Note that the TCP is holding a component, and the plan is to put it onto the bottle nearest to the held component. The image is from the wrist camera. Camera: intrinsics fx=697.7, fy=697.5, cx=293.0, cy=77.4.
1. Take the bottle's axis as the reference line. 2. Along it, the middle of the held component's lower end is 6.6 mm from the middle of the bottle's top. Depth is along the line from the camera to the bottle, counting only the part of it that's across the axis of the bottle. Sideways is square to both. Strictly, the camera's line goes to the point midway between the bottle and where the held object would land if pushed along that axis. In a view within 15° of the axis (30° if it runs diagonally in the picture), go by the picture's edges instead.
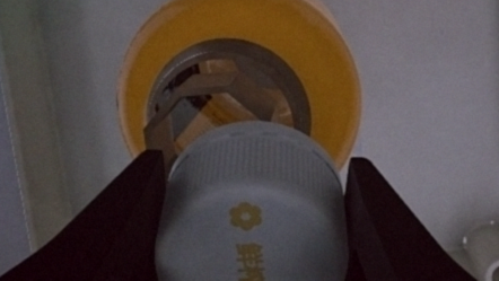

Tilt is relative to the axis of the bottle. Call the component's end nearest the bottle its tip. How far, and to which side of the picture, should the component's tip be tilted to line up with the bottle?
10° to the right

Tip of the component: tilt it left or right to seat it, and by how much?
Right by 10°

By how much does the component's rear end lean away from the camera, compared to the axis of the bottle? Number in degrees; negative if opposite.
12

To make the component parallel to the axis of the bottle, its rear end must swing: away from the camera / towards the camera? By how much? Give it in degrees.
12° towards

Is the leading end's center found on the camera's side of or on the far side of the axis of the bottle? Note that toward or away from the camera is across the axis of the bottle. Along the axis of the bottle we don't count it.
Far side

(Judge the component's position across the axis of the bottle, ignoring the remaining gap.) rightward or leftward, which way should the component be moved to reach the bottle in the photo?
leftward
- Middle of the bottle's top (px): (209, 150)
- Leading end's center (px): (255, 197)
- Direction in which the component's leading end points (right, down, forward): [-0.02, -0.42, 0.91]
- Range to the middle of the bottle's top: 13.1 cm
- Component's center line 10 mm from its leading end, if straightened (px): (248, 218)
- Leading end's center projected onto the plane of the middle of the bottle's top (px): (259, 184)
